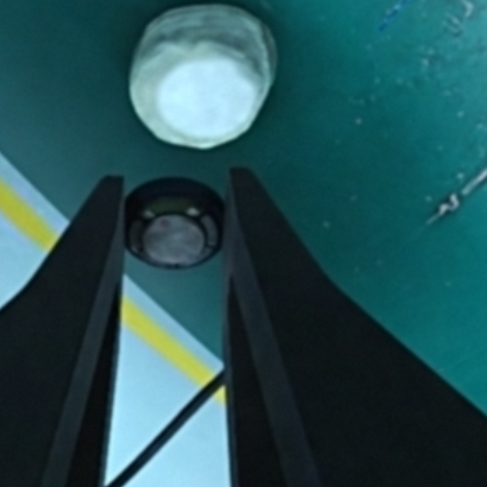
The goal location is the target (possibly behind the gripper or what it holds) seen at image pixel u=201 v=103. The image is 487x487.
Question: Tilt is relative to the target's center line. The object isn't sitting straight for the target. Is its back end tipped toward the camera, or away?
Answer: Toward
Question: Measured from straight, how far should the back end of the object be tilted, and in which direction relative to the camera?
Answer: 3°, away from the camera
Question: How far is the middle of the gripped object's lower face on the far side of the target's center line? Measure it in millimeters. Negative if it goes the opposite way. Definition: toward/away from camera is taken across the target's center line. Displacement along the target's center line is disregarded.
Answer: -2
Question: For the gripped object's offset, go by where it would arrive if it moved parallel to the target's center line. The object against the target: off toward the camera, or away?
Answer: toward the camera
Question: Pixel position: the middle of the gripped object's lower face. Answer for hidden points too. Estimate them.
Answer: [173, 218]
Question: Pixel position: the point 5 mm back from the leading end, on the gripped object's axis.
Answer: [173, 241]
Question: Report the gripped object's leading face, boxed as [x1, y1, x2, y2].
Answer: [118, 176, 229, 257]
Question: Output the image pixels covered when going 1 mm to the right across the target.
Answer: 5.7
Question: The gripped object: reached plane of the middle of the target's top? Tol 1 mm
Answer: No
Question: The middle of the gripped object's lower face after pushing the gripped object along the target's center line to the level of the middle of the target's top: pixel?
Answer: [174, 95]
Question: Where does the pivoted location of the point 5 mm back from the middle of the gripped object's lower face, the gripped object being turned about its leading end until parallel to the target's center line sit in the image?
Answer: [173, 243]
